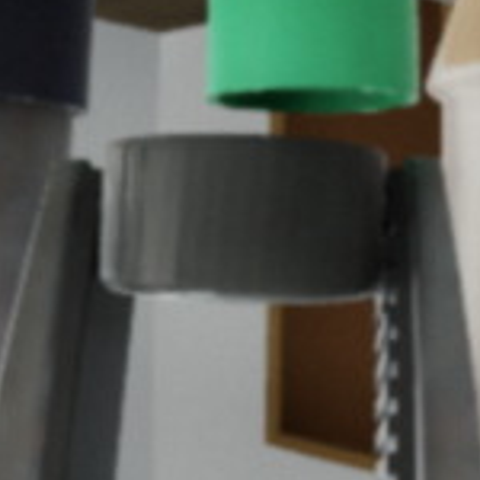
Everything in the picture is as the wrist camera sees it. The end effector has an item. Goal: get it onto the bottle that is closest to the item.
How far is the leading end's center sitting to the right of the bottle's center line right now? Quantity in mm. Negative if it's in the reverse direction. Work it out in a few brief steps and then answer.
Leading end at (245, 155), bottle at (312, 101)
Gap along the axis ≈ 7.2 mm
Pushed straight on, it lands at (246, 98)
Its miss has a component of 66.7 px to the left
Scale that way ≈ 7.71 px/mm
Offset = 66.7 / 7.71 = 8.7 mm
=> -8.7

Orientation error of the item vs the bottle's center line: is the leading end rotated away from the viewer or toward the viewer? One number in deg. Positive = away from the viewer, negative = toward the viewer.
4

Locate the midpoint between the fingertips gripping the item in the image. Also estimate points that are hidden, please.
(249, 203)

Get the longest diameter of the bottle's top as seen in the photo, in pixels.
213 px

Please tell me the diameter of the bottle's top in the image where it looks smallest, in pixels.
26 px

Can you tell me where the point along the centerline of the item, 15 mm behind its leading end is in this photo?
(242, 273)

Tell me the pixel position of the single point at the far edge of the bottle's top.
(308, 113)

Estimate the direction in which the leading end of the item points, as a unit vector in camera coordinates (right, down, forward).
[0.03, -0.97, 0.25]

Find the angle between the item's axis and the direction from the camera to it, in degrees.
83 degrees

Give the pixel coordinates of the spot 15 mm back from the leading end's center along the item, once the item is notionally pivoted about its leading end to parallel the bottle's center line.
(243, 272)
